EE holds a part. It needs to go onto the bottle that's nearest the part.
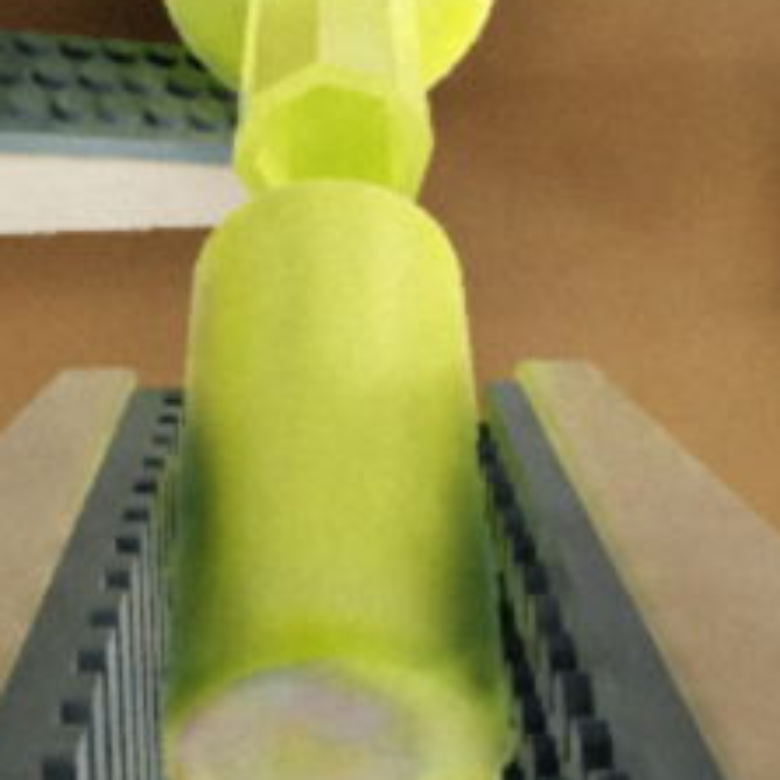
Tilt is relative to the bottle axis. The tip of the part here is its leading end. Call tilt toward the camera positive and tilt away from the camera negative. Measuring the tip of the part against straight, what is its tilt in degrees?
+11°
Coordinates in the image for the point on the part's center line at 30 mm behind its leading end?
[333, 653]
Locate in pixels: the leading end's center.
[327, 281]
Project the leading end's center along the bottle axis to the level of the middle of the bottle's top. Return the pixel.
[326, 236]
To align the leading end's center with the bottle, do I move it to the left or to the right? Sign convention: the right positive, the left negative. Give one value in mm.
0.5
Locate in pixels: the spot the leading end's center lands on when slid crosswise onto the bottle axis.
[333, 196]
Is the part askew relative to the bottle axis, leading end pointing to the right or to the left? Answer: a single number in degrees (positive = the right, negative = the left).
0
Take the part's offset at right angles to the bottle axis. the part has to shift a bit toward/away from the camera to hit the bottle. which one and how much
toward, 5.8 mm
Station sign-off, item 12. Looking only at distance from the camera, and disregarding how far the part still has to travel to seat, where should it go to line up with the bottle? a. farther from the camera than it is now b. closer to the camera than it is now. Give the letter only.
b
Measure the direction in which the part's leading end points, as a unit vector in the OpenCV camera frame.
[-0.03, -0.65, 0.76]
